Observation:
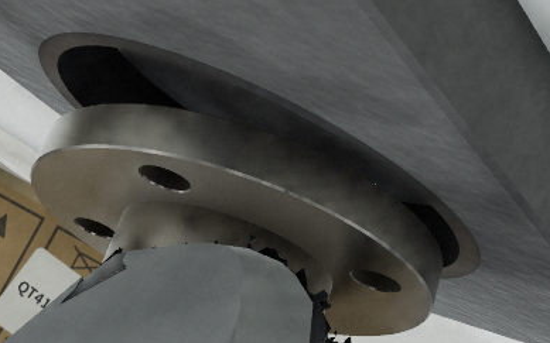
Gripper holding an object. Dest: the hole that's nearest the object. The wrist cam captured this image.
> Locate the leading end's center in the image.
(240, 212)
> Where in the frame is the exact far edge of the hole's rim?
(233, 208)
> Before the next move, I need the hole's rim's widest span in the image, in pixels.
446
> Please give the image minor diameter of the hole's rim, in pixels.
113
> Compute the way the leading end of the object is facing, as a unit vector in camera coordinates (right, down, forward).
[0.31, -0.85, 0.44]
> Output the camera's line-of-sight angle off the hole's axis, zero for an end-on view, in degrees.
76
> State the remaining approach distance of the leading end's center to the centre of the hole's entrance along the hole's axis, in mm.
6.8 mm
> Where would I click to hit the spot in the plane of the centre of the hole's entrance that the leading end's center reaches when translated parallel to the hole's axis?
(262, 169)
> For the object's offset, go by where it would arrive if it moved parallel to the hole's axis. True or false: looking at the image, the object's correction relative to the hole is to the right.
False
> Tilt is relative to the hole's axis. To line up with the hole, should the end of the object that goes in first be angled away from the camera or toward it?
toward
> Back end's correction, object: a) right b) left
b
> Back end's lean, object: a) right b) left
a
